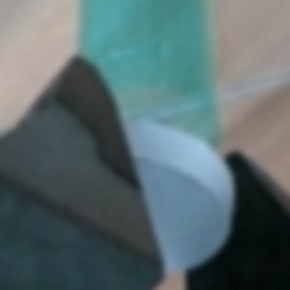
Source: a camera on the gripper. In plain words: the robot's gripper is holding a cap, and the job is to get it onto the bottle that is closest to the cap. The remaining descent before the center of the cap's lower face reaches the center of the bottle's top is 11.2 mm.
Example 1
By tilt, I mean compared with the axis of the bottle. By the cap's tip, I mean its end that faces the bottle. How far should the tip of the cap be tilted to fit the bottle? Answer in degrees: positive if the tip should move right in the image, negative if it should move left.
-7.7°
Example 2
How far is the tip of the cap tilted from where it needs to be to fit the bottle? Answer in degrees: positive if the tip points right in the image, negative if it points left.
+7.7°
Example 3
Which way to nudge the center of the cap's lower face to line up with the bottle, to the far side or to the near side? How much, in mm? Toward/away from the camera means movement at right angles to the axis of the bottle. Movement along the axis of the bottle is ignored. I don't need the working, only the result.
2.6 mm to the far side
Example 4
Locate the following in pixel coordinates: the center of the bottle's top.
(146, 136)
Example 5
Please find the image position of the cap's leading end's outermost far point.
(142, 239)
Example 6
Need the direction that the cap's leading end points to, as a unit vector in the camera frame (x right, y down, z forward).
[0.15, -0.68, 0.72]
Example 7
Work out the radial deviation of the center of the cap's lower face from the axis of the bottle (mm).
2.7
